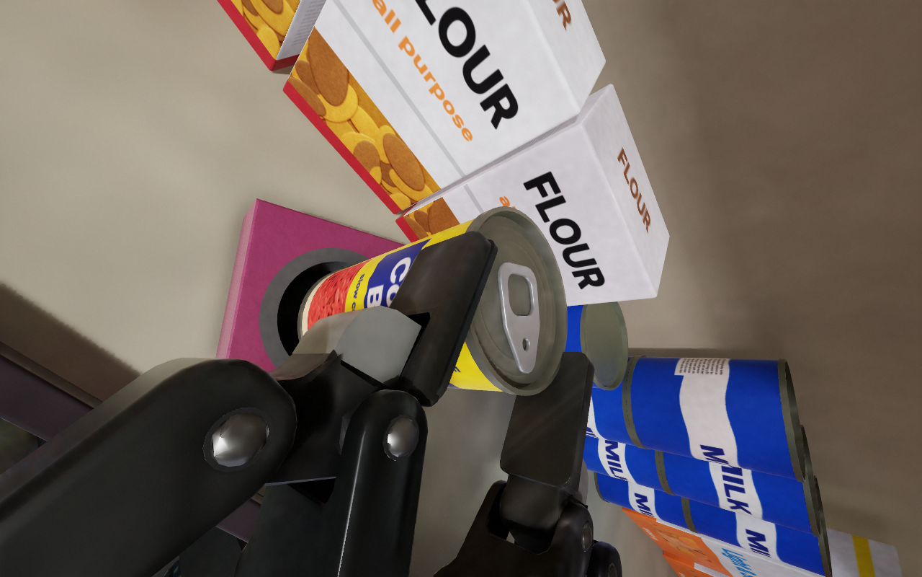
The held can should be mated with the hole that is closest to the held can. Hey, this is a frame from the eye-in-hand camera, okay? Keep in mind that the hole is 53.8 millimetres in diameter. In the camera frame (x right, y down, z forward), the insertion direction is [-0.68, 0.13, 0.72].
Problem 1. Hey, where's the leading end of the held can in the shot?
(356, 324)
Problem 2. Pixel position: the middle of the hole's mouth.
(341, 318)
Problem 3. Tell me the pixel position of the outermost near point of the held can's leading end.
(297, 332)
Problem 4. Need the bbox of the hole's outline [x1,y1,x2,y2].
[277, 261, 391, 377]
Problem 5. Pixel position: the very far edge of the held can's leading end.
(401, 318)
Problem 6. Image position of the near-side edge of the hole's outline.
(277, 325)
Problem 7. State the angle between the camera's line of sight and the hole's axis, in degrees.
23 degrees
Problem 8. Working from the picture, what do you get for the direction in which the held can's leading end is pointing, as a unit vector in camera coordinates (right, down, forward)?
[-0.74, 0.15, 0.66]
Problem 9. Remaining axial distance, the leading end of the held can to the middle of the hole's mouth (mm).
4 mm
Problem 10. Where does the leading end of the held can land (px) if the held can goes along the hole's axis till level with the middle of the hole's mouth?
(352, 324)
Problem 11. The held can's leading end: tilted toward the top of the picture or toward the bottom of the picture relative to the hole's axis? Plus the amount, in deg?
Down, 1 degree
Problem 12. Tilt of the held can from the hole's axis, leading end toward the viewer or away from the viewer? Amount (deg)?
Toward, 5 degrees
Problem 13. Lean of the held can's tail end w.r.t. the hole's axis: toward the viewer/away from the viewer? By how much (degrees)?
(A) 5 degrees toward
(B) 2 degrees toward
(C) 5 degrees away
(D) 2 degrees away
C
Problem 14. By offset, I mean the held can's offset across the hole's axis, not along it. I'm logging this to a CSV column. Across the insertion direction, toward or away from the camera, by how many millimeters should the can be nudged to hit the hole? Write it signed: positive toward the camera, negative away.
5
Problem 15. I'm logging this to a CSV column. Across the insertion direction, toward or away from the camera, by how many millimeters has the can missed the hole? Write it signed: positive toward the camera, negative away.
-5
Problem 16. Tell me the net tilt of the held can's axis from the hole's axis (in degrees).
5 degrees
